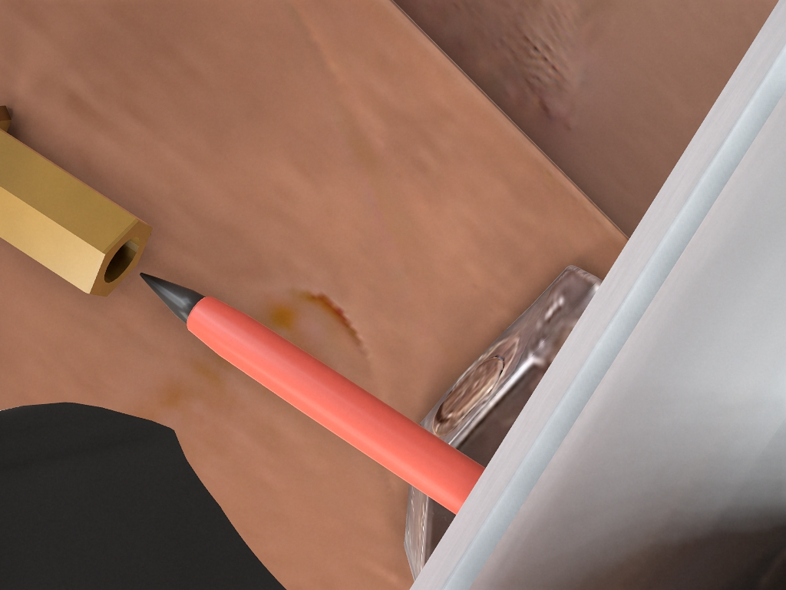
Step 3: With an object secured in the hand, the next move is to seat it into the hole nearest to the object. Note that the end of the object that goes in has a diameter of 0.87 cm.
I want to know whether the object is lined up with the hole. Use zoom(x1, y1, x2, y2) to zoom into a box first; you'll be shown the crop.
zoom(70, 190, 280, 400)
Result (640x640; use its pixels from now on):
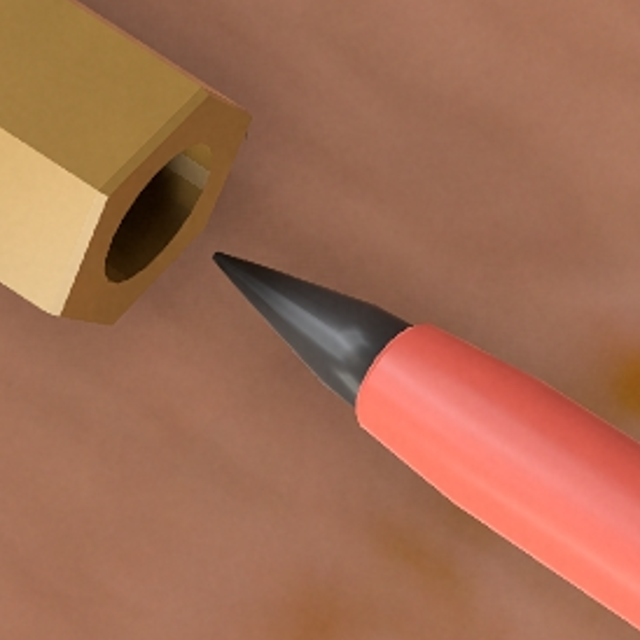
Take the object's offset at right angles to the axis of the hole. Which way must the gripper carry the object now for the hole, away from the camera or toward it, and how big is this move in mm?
Toward the camera, 4.7 mm.
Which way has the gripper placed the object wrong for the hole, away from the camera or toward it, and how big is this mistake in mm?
Away from the camera, 4.7 mm.
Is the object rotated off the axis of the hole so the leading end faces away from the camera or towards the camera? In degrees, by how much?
9.7° away
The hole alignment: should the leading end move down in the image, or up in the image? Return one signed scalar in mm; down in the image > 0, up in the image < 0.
-0.3
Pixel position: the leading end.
[215, 255]
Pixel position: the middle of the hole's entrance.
[159, 213]
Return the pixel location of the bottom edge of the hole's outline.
[109, 282]
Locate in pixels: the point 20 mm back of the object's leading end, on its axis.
[477, 428]
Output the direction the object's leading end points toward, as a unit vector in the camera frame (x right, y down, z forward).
[-0.84, -0.52, 0.19]
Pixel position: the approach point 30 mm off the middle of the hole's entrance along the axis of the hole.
[585, 490]
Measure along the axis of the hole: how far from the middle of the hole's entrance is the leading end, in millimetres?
2.7 mm
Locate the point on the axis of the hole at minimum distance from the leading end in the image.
[198, 238]
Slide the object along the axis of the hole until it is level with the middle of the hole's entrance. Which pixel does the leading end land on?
[177, 231]
